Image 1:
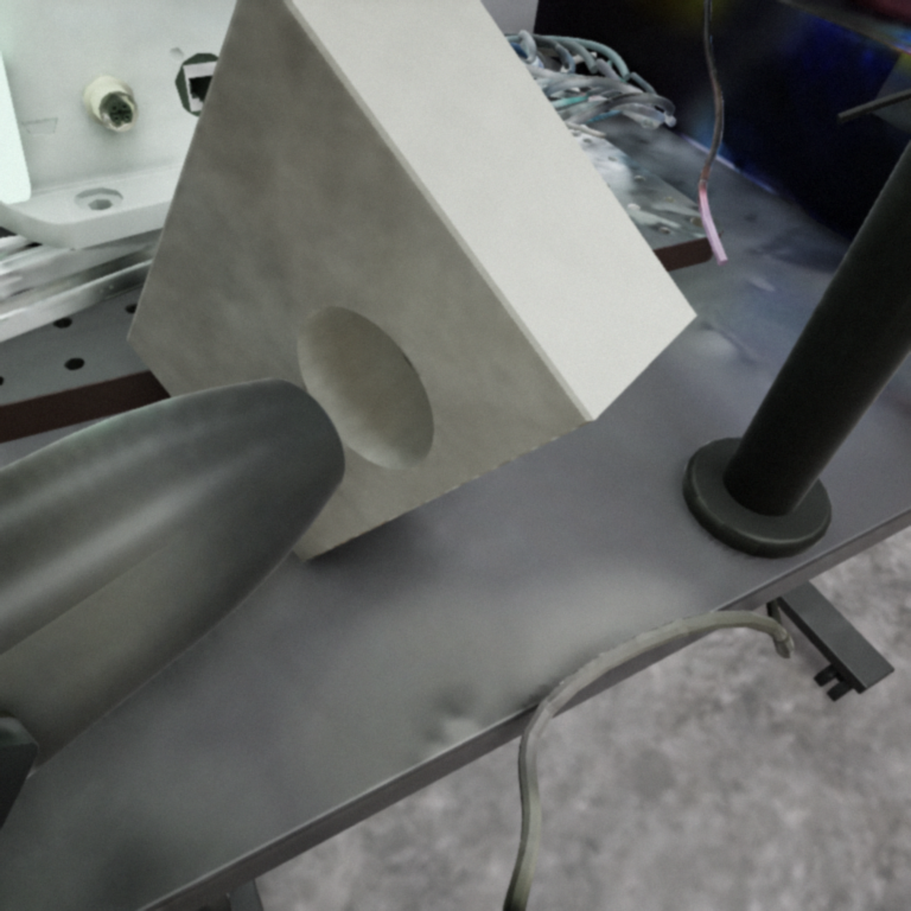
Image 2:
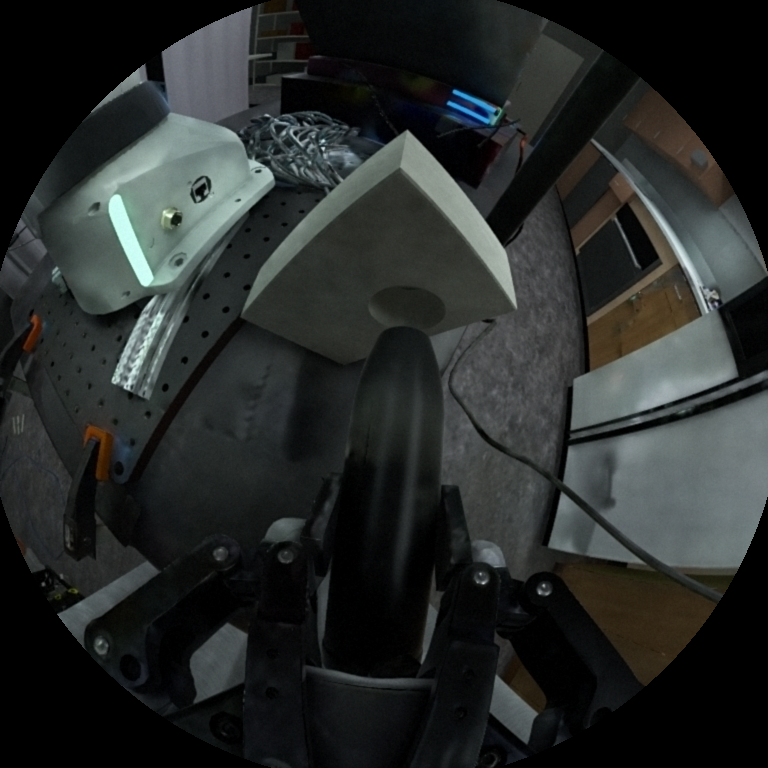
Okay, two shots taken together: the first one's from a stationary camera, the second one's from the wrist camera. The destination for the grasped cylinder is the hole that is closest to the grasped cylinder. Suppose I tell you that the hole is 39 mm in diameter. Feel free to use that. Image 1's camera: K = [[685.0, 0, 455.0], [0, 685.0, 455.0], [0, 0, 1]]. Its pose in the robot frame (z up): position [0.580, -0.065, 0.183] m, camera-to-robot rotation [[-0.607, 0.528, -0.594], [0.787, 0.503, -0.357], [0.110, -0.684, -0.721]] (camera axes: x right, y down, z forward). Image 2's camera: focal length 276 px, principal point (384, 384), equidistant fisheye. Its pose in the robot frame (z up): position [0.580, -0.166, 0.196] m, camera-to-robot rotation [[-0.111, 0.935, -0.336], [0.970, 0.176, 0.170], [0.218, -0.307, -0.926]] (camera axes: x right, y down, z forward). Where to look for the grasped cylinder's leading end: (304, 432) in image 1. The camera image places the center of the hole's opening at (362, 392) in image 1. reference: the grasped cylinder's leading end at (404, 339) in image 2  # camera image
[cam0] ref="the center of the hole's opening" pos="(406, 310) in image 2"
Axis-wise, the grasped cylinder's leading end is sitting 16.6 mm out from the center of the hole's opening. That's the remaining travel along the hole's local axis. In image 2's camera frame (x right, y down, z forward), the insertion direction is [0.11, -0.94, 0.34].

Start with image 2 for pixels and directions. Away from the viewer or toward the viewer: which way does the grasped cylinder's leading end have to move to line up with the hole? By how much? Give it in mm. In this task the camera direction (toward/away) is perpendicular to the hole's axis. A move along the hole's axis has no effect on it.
Toward, 0.1 mm
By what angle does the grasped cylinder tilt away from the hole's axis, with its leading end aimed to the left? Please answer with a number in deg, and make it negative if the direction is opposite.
1
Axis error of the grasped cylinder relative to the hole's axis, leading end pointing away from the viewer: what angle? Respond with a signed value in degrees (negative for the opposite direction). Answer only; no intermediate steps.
3
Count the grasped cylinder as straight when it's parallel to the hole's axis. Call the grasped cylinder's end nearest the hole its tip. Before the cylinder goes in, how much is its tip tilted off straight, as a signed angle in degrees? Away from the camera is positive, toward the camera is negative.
+3°
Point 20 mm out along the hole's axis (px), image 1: (291, 441)
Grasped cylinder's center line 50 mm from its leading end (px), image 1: (59, 588)
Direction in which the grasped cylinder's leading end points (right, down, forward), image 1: [0.60, -0.49, 0.63]
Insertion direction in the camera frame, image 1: [0.61, -0.53, 0.59]
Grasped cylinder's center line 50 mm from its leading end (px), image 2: (395, 445)
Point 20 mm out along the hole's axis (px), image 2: (403, 345)
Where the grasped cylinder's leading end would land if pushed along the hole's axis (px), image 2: (406, 310)
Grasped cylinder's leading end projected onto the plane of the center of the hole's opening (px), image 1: (361, 393)
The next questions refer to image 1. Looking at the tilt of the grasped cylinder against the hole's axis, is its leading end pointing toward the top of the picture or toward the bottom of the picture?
Down
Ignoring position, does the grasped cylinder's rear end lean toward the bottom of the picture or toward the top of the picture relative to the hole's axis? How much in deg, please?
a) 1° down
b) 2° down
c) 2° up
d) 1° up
c
